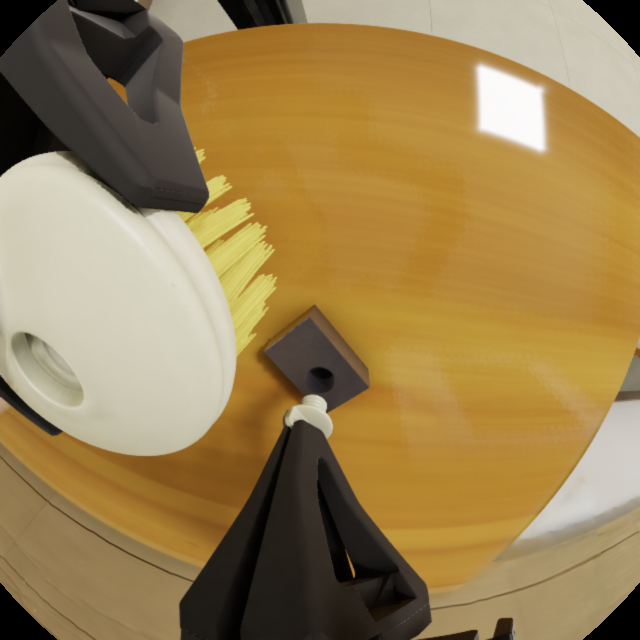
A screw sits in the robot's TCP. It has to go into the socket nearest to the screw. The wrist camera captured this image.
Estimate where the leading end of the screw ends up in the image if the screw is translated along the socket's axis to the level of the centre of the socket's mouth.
(318, 383)
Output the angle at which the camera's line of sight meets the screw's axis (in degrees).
37°
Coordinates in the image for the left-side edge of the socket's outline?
(304, 377)
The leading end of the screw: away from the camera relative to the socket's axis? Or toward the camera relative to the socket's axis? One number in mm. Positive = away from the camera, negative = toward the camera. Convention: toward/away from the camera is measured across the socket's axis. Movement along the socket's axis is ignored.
1.8
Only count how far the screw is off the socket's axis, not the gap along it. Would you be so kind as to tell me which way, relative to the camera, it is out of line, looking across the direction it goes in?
Away from the camera
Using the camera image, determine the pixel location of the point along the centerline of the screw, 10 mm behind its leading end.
(310, 417)
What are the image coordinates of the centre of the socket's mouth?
(319, 380)
